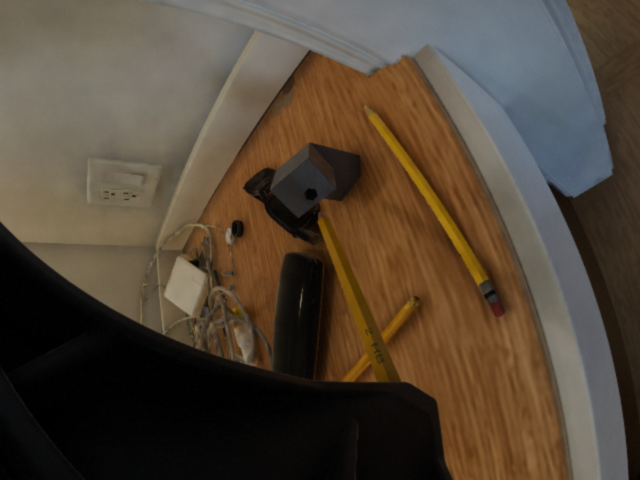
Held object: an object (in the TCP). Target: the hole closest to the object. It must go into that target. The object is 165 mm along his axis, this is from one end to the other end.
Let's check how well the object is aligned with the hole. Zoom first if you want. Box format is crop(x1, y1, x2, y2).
crop(270, 170, 370, 270)
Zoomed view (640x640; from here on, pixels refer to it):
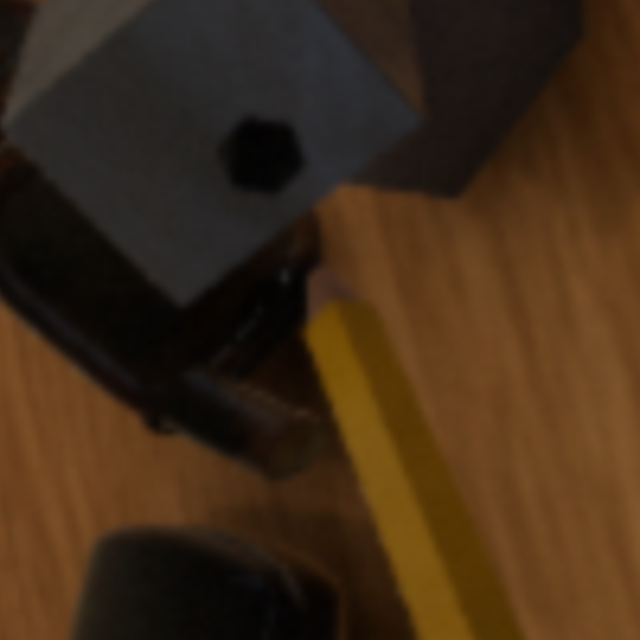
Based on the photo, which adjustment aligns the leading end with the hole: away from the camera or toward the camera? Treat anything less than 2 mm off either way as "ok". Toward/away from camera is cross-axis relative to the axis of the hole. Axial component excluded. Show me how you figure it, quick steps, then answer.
Leading end at [317, 268], hole at [261, 156]
Gap along the axis ≈ 7.2 mm
Pushed straight in, it lands at [316, 235]
Its miss has a component of 79.4 px away from the camera
Scale that way ≈ 9.42 px/mm
Offset = 79.4 / 9.42 = 8.4 mm
Answer: Toward
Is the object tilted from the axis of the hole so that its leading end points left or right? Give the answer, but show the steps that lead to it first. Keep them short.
Leading end at [317, 268]
50 mm back along its center line: [431, 544]
If it were straight, that would be at [326, 576]
The difference has a component of 105.0 px right
At about 13.56 px/mm, that's 105.0 / 13.56 = 7.7 mm
Its tail end leans asin(7.7 / 50) = 9° that way, so its leading end points left
Answer: Left
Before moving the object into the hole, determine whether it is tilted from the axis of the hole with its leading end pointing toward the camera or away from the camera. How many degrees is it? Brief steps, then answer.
Leading end at [317, 268]
50 mm back along its center line: [431, 544]
If it were straight, that would be at [326, 576]
The difference has a component of 25.9 px toward the camera
At about 11.14 px/mm, that's 25.9 / 11.14 = 2.3 mm
Its tail end leans asin(2.3 / 50) = 3° that way, so its leading end points away from the camera
Answer: Away, 3°
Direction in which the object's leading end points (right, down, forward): [-0.17, -0.48, 0.86]
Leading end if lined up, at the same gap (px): [260, 187]
